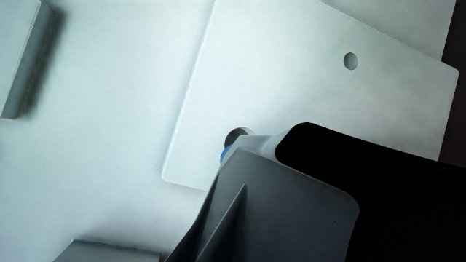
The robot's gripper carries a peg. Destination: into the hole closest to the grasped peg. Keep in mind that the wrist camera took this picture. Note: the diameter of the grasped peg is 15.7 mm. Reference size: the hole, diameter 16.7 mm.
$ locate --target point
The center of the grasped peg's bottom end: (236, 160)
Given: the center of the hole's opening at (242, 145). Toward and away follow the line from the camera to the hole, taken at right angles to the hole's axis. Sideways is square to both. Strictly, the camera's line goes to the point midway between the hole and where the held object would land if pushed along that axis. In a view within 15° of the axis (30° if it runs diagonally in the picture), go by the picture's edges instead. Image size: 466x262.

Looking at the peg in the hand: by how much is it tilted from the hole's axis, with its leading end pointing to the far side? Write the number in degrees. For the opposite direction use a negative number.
-0.3
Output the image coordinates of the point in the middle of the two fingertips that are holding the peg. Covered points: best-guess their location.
(256, 154)
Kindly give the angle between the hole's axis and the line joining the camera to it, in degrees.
16.1 deg
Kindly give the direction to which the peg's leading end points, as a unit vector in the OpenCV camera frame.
[-0.25, 0.05, 0.97]
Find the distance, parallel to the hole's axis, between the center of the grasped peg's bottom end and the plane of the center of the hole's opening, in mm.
1.2 mm
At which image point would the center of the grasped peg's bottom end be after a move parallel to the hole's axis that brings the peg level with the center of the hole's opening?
(236, 160)
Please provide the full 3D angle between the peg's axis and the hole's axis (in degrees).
4.0 deg
